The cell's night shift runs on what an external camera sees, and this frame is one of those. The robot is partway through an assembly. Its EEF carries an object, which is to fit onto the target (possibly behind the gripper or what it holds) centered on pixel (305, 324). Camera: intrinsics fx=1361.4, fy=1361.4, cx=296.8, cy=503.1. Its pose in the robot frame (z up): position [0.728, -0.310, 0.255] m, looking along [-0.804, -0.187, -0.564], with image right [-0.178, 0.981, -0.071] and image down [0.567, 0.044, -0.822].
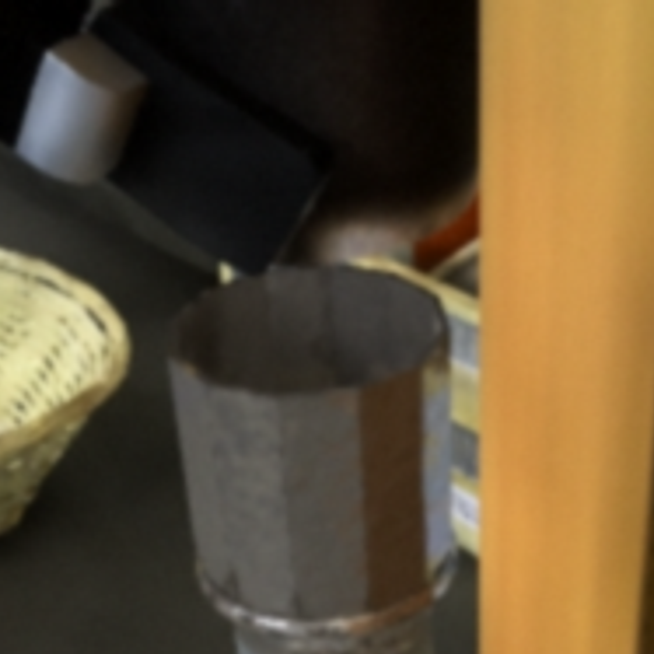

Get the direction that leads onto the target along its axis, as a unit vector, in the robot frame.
[0.00, 0.00, -1.00]

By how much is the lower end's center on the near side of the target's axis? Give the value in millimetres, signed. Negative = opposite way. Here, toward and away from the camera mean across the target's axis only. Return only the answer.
1.0

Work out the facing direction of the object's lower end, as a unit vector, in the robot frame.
[-0.02, 0.02, -1.00]

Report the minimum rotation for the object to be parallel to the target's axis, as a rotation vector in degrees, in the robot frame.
[-1, -1, 0]
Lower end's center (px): (322, 199)
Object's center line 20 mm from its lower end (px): (311, 79)
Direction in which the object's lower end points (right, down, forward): [0.10, 0.81, 0.58]
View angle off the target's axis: 63°
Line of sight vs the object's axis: 67°
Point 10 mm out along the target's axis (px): (302, 271)
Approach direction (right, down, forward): [0.07, 0.82, 0.56]
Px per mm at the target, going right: 5.7
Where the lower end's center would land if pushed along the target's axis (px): (330, 324)
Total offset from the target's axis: 4.4 mm
